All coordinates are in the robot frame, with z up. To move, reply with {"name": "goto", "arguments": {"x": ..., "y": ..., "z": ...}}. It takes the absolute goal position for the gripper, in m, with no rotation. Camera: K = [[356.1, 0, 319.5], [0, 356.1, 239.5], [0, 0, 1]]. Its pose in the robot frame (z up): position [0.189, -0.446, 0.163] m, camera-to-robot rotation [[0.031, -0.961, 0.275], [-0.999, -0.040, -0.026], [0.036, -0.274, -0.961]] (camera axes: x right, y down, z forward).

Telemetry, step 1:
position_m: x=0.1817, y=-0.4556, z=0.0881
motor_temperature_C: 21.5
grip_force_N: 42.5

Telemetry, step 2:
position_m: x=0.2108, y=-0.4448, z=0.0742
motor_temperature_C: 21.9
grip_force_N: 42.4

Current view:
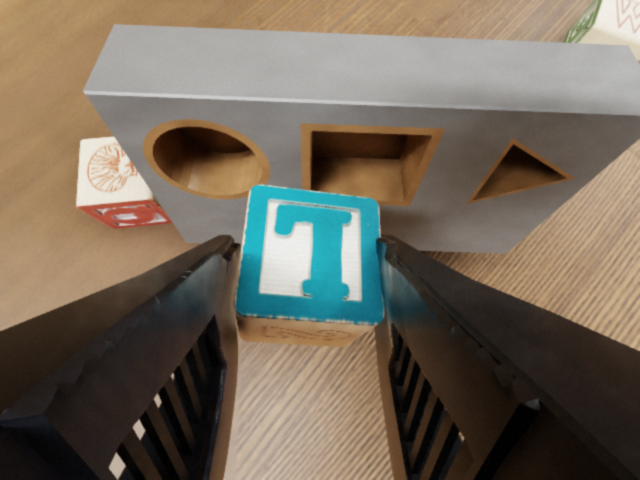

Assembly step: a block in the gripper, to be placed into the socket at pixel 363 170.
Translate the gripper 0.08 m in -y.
{"name": "goto", "arguments": {"x": 0.2108, "y": -0.5248, "z": 0.0742}}
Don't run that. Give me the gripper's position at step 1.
x=0.1817, y=-0.4556, z=0.0881
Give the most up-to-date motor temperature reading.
21.9 C
